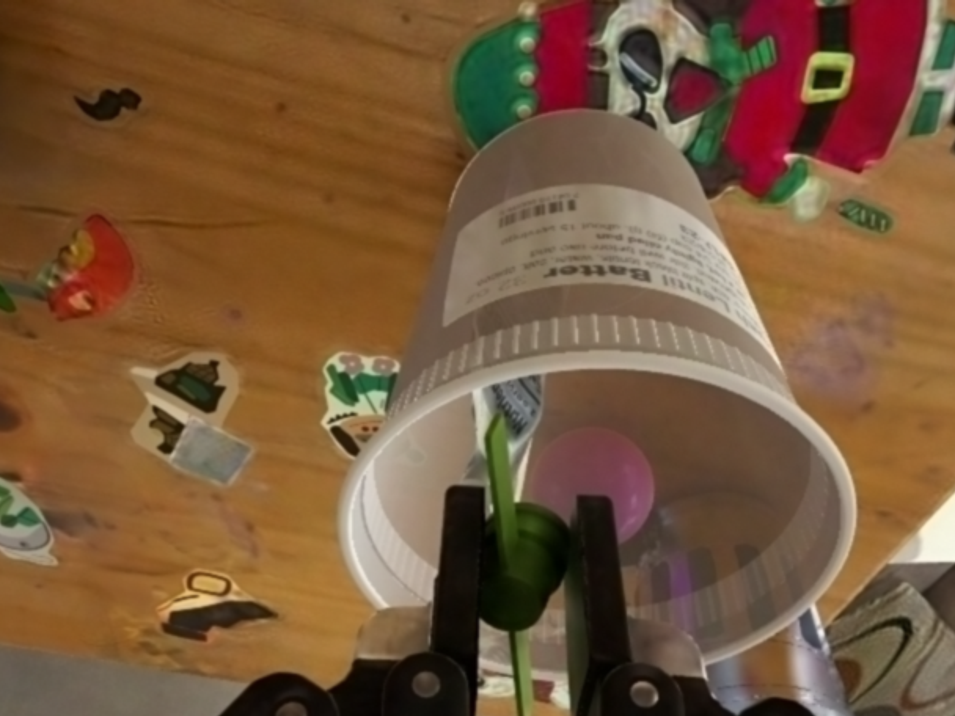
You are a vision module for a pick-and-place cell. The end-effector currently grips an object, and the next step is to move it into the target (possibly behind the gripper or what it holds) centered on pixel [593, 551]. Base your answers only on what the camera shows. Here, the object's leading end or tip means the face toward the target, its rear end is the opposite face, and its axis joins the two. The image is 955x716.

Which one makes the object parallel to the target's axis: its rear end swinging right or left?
Right

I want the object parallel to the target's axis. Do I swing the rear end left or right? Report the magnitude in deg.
Right, 9°

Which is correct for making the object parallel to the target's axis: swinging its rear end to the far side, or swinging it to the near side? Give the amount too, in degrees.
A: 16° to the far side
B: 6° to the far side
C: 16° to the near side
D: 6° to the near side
A

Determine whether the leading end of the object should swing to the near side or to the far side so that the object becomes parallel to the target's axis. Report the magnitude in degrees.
Near side, 16°

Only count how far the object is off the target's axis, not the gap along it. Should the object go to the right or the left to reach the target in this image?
The right

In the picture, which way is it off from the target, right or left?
left

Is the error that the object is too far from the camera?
No

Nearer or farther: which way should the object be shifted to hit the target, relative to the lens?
Farther
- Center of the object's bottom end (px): (527, 540)
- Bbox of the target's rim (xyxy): [350, 370, 840, 676]
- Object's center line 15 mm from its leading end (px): (512, 588)
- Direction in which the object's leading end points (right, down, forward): [0.19, -0.48, 0.85]
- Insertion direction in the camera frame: [0.02, -0.71, 0.70]
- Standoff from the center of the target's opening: 19.8 mm
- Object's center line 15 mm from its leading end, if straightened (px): (526, 605)
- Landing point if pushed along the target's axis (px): (528, 466)
